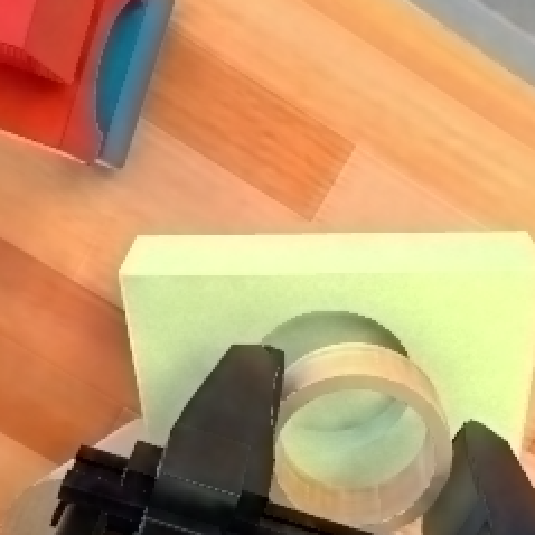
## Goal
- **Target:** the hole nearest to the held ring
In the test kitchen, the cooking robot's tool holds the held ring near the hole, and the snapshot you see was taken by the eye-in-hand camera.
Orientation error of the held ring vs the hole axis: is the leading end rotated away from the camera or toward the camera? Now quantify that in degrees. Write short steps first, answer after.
If it were straight, the held ring would be seen about 36° from end-on
It's seen about 30° from end-on
Its rear end leans 36 - 30 = 6° toward the camera, so its leading end points away from the camera
Answer: 6 degrees away

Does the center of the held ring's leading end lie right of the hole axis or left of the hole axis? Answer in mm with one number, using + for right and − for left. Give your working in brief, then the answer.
Leading end at (353, 425), hole at (330, 385)
Gap along the axis ≈ 20.4 mm
Pushed straight in, it lands at (348, 377)
Its miss has a component of 19.3 px right
Scale that way ≈ 4.02 px/mm
Offset = 19.3 / 4.02 = 4.8 mm
Answer: 4.8

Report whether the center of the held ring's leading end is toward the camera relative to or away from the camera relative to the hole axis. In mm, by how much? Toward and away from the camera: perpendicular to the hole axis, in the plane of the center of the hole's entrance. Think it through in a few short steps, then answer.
Leading end at (353, 425), hole at (330, 385)
Gap along the axis ≈ 20.4 mm
Pushed straight in, it lands at (348, 377)
Its miss has a component of 6.8 px toward the camera
Scale that way ≈ 3.39 px/mm
Offset = 6.8 / 3.39 = 2.0 mm
Answer: 2.0 mm toward

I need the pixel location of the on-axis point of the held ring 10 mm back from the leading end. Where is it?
(354, 448)

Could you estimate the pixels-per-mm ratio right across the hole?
4.0

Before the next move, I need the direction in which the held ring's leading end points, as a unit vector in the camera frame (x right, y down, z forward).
[-0.03, -0.44, 0.90]

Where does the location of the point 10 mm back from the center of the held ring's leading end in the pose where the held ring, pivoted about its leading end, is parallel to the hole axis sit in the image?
(355, 452)

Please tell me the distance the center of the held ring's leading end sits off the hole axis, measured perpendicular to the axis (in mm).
5.2
